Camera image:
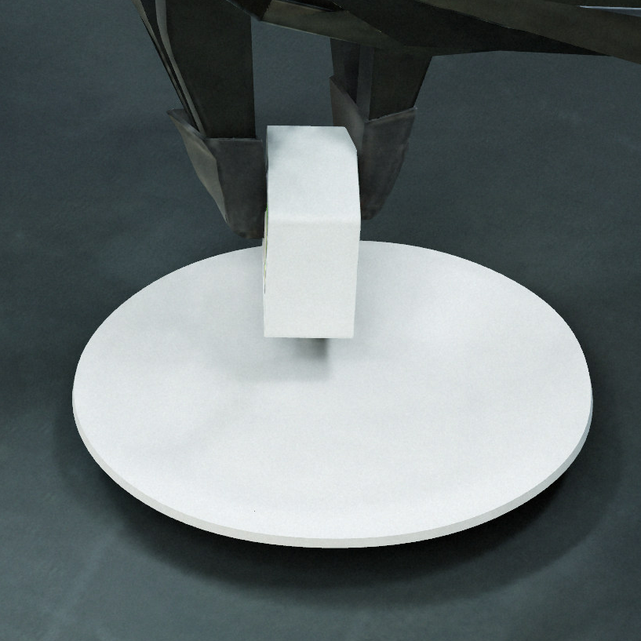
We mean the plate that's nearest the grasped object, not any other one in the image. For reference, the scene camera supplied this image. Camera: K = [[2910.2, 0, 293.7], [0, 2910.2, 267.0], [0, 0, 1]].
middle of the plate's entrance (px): [334, 379]
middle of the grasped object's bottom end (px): [306, 291]
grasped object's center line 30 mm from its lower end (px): [311, 193]
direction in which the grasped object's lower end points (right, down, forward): [-0.04, 0.78, 0.62]
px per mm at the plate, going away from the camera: 2.5
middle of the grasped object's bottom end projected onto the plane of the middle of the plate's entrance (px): [307, 302]
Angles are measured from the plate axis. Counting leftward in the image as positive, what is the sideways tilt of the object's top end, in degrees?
-3°
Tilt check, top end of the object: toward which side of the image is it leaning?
Right
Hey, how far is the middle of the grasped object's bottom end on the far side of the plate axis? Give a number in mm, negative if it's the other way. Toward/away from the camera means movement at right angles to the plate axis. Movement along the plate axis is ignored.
32
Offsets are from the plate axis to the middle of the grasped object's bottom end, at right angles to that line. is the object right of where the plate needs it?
no
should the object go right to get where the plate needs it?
yes
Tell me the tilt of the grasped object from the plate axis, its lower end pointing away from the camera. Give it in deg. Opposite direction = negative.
5
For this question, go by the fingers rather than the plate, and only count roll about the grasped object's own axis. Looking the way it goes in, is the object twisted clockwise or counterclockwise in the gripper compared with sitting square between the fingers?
It's twisted clockwise in the gripper.
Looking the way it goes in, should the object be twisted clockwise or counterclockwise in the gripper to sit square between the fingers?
It should be twisted counterclockwise in the gripper.
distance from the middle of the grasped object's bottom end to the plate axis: 33 mm
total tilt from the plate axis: 6°
